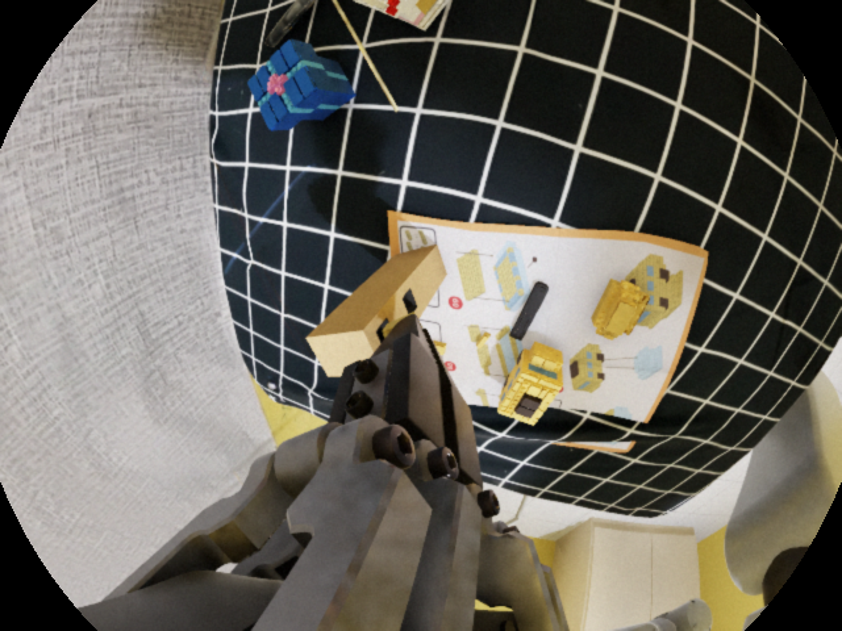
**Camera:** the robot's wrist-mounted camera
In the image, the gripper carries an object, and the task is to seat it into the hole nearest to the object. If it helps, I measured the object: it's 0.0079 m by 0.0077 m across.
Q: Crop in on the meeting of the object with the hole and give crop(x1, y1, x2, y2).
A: crop(310, 250, 450, 390)
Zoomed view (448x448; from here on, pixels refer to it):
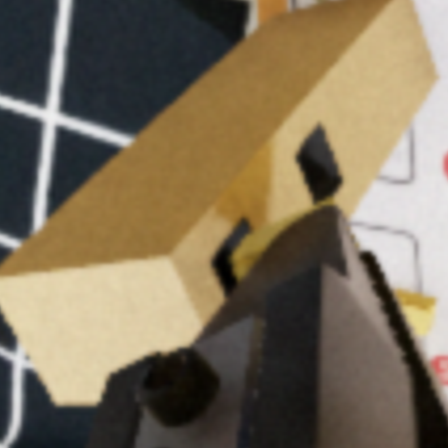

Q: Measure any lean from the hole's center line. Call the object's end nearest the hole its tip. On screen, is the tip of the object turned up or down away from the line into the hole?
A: down

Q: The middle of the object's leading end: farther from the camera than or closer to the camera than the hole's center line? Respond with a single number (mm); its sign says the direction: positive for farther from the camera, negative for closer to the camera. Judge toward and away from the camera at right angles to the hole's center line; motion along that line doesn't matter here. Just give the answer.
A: -3

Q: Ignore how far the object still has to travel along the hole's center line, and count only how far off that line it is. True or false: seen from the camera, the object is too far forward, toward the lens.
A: True

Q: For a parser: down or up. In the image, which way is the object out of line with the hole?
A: down
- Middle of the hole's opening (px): (243, 271)
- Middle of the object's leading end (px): (253, 277)
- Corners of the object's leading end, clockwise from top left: (246, 234), (280, 288), (261, 322), (224, 266)
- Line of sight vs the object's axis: 61°
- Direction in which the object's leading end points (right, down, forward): [-0.85, 0.36, 0.37]
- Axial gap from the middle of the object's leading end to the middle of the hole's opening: 3 mm
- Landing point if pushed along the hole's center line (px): (229, 280)
